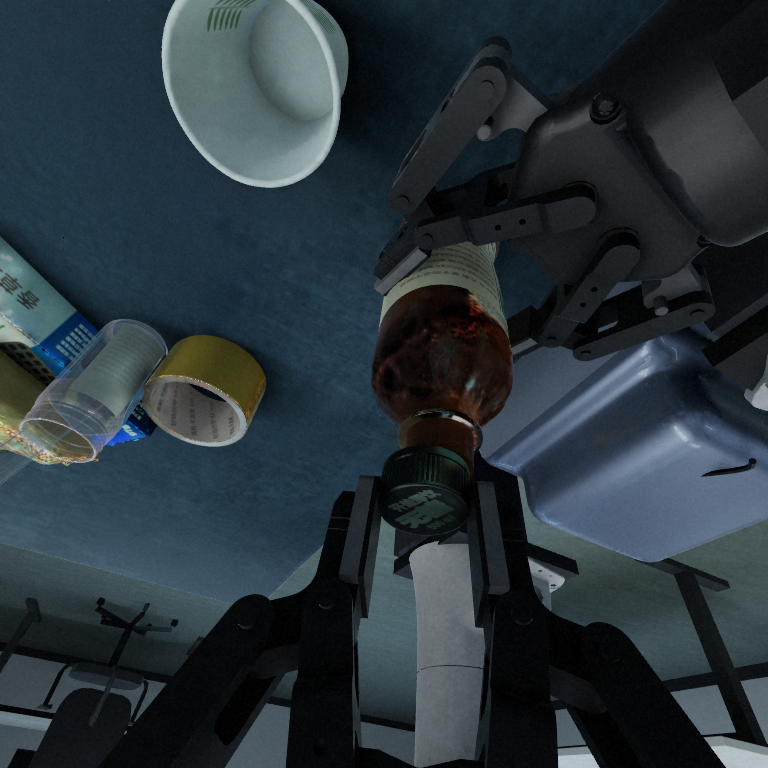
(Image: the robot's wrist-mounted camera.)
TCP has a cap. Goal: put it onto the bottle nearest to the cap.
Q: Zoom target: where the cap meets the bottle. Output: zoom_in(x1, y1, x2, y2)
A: zoom_in(350, 410, 500, 560)
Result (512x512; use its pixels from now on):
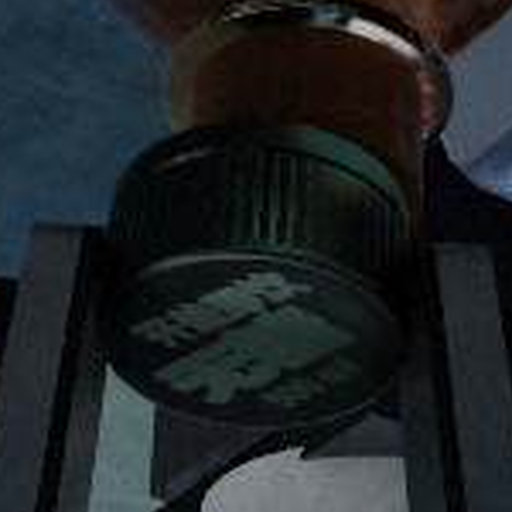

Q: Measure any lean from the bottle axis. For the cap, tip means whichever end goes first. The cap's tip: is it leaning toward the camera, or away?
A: away

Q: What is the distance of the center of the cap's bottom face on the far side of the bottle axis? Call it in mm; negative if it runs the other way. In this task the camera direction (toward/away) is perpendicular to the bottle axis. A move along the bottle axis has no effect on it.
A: -2.1
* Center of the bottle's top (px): (302, 204)
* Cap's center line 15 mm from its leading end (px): (254, 342)
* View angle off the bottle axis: 55°
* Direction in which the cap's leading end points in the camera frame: [0.09, -0.64, 0.76]
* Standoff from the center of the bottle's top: 3.2 mm
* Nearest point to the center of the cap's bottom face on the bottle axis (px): (303, 230)
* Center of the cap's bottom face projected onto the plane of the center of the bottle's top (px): (258, 191)
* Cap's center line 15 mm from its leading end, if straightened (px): (254, 348)
